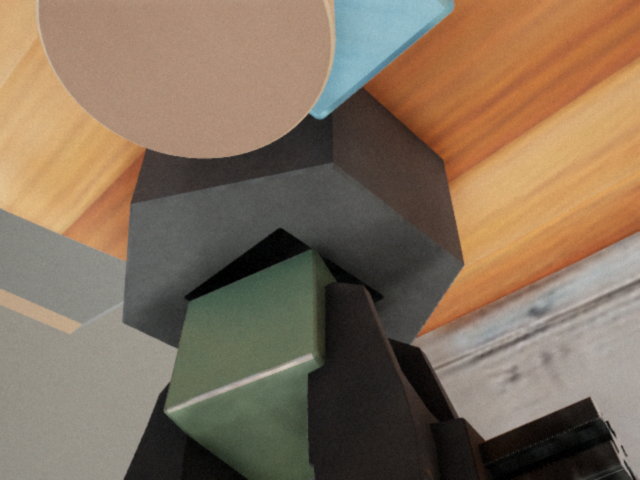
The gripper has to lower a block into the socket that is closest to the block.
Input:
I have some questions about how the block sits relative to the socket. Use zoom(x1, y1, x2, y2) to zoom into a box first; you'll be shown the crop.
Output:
zoom(90, 90, 480, 480)
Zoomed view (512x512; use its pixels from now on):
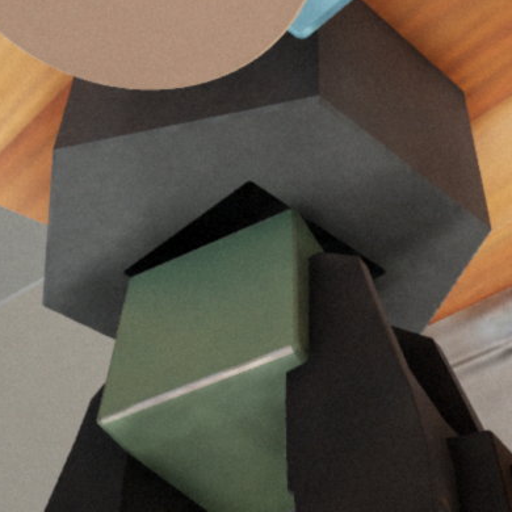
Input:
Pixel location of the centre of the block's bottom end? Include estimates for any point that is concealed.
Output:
[257, 304]
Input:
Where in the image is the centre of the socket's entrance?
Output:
[254, 272]
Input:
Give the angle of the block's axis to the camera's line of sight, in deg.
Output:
43
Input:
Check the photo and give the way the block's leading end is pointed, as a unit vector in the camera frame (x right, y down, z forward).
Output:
[-0.02, -0.58, 0.81]
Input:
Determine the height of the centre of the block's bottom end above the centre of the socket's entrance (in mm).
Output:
4.5
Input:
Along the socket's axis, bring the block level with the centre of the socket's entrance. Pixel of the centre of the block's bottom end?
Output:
[258, 281]
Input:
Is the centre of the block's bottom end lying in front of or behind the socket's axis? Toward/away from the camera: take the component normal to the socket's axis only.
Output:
Behind
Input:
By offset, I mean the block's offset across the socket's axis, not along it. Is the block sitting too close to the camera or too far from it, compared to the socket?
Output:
Too far
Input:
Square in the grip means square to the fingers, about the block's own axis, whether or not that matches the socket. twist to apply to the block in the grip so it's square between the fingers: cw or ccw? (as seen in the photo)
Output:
ccw
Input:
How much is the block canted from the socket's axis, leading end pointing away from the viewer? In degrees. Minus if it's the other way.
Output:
12
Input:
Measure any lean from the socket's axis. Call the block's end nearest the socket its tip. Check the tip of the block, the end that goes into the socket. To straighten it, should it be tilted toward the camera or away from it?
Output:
Toward the camera
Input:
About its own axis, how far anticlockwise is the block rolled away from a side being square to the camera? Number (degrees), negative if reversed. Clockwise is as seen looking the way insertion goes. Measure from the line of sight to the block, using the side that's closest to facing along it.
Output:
31
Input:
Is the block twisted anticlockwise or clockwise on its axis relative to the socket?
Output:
Clockwise
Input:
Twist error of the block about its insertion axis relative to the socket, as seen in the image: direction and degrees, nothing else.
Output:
clockwise 18°
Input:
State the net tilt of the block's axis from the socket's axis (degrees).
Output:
12
